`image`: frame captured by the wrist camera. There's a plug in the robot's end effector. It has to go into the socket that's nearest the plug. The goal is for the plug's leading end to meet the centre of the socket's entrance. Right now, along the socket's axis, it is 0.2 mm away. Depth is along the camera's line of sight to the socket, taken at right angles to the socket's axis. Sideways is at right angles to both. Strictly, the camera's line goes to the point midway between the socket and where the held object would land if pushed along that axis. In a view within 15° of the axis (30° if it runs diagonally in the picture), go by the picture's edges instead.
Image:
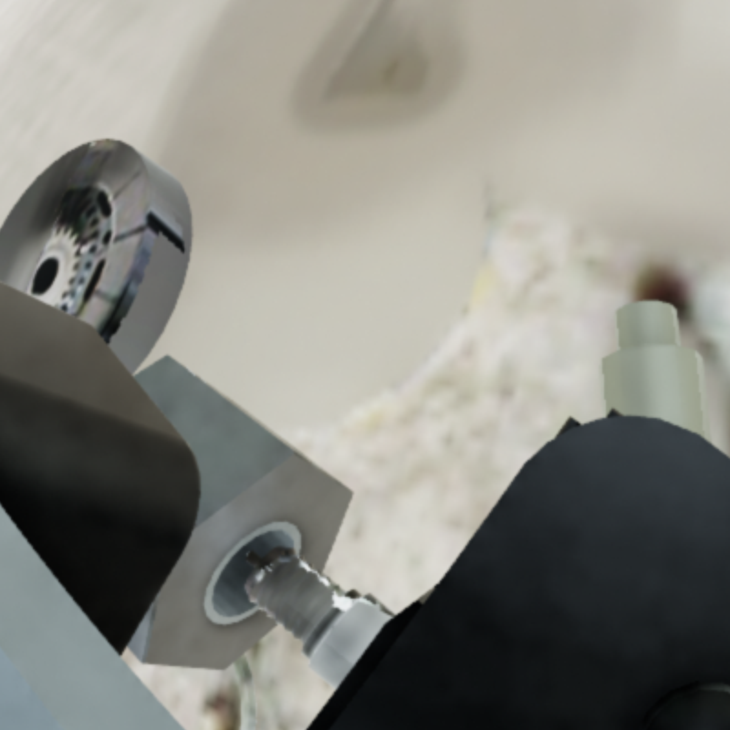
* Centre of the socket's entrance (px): (254, 574)
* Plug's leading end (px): (247, 553)
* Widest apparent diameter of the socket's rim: 107 px
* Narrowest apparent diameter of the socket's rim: 52 px
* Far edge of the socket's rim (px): (273, 590)
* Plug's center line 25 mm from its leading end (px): (345, 635)
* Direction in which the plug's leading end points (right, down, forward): [-0.78, -0.60, 0.18]
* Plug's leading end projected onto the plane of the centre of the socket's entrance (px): (246, 552)

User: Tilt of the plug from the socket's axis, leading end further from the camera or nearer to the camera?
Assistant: Nearer

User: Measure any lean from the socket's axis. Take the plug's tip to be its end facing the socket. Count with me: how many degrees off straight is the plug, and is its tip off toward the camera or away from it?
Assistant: 14 degrees, toward the camera.

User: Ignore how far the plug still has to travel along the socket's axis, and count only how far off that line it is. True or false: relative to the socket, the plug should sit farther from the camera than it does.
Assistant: True

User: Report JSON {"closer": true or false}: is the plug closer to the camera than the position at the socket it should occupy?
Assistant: {"closer": true}

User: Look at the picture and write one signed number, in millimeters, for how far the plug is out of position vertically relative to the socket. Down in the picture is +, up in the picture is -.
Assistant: -2.1 mm
